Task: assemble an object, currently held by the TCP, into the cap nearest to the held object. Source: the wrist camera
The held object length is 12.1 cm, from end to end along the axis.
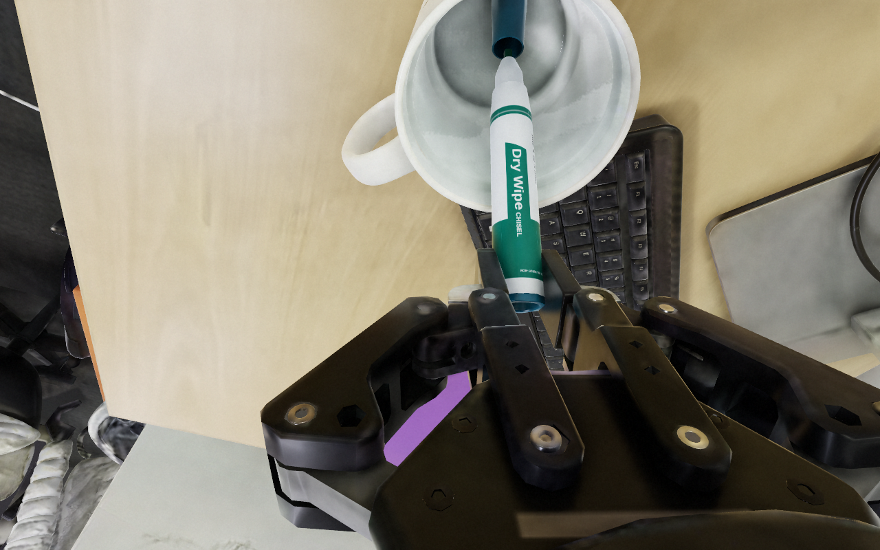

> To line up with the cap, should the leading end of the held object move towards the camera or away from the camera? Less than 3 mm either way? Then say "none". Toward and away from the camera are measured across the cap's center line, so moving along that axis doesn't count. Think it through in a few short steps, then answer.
Leading end at [507, 49], cap at [507, 48]
Gap along the axis ≈ 0.7 mm
Pushed straight in, it lands at [507, 48]
Its miss has a component of 0.2 px away from the camera
Scale that way ≈ 1.69 px/mm
Offset = 0.2 / 1.69 = 0.1 mm
Final answer: none

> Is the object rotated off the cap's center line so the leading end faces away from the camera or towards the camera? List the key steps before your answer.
Leading end at [507, 49]
50 mm back along its center line: [511, 144]
If it were straight, that would be at [504, 146]
The difference has a component of 1.8 px towards the camera
At about 1.31 px/mm, that's 1.8 / 1.31 = 1.4 mm
Its tail end leans asin(1.4 / 50) = 2° that way, so its leading end points away from the camera
Final answer: away

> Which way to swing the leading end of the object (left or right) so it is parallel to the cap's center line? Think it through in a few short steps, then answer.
Leading end at [507, 49]
50 mm back along its center line: [511, 144]
If it were straight, that would be at [504, 146]
The difference has a component of 7.2 px right
At about 2.39 px/mm, that's 7.2 / 2.39 = 3.0 mm
Its tail end leans asin(3.0 / 50) = 3° that way, so its leading end points left
Final answer: right

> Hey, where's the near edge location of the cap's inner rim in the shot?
[508, 37]

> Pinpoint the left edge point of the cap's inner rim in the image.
[493, 49]

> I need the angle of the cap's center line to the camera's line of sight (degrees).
47

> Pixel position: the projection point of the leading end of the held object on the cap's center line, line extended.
[507, 49]
